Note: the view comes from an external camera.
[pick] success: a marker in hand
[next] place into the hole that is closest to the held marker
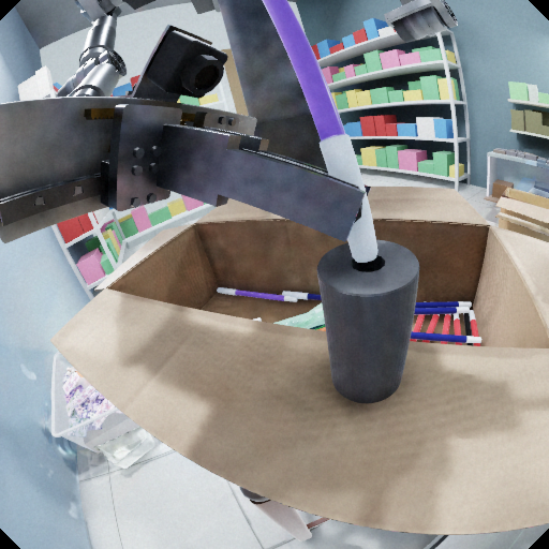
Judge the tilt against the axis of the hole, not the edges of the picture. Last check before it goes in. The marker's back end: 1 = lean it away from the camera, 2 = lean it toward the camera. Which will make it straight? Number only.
2

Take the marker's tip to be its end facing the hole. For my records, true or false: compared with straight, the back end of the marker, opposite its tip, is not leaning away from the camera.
False

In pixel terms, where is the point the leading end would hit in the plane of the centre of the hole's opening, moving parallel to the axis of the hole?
(366, 261)

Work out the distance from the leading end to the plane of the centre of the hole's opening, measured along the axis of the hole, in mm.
1.1 mm

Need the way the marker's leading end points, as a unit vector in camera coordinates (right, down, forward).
[0.30, 0.91, 0.27]

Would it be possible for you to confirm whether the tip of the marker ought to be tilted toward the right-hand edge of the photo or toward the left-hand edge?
It ought to be tilted toward the left-hand edge.

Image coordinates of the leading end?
(366, 258)

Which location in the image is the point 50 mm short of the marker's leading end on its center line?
(323, 110)

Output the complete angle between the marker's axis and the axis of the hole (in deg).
15 degrees

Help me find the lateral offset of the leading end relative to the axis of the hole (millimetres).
0.8 mm
